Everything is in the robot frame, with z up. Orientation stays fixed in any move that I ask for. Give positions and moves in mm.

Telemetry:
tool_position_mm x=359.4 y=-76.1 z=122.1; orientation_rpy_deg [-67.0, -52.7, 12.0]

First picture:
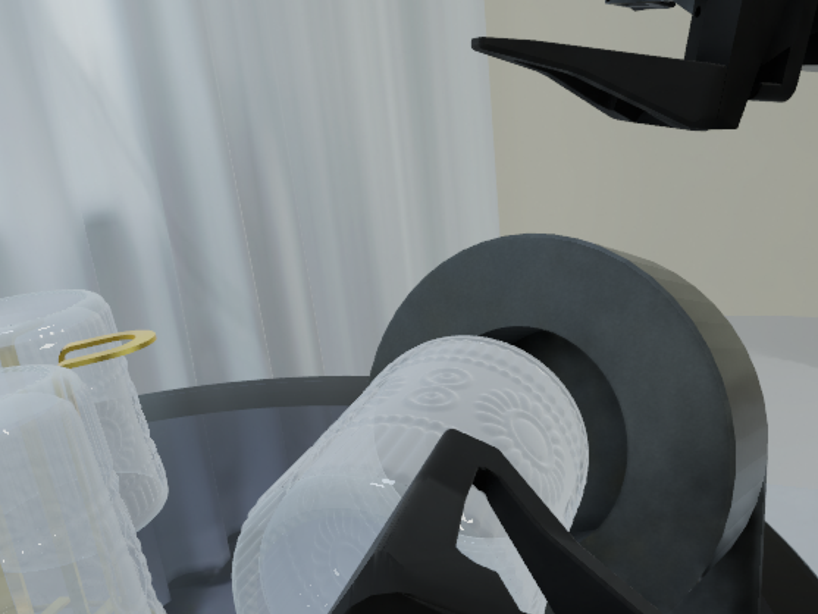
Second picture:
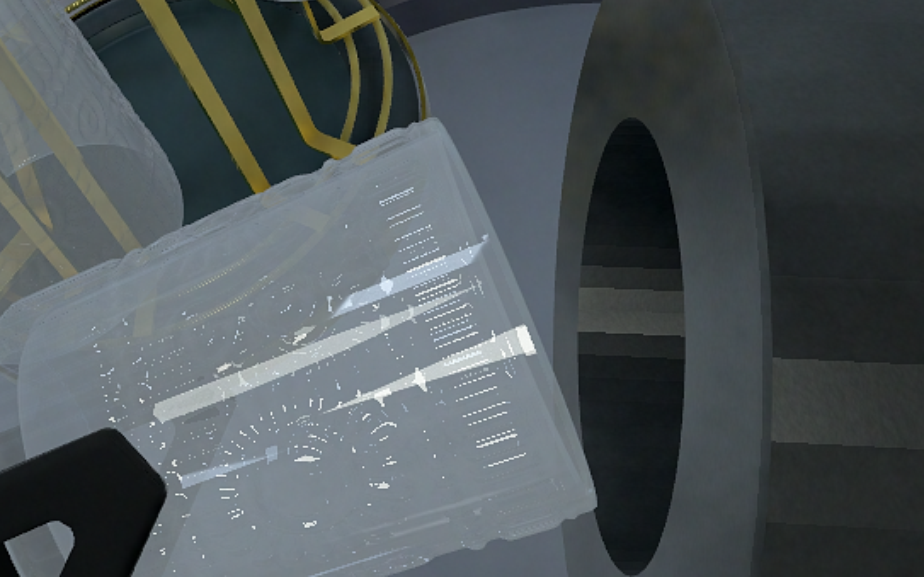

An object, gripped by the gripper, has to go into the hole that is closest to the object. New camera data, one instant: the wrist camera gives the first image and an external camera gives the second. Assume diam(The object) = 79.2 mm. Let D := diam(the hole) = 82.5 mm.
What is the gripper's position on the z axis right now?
122.1
